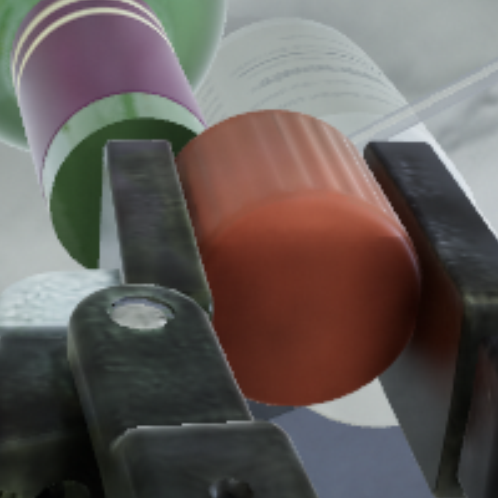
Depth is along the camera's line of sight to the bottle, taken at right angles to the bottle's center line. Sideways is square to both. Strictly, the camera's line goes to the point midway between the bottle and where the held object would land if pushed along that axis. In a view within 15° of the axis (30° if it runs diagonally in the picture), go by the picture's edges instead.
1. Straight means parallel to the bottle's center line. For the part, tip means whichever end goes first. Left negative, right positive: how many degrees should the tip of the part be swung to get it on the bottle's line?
-3°
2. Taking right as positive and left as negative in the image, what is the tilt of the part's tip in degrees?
3°
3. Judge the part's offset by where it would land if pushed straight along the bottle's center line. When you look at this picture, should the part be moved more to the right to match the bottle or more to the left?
left
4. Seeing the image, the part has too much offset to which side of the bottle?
The right
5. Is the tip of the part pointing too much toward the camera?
No
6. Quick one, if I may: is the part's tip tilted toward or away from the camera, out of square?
Away
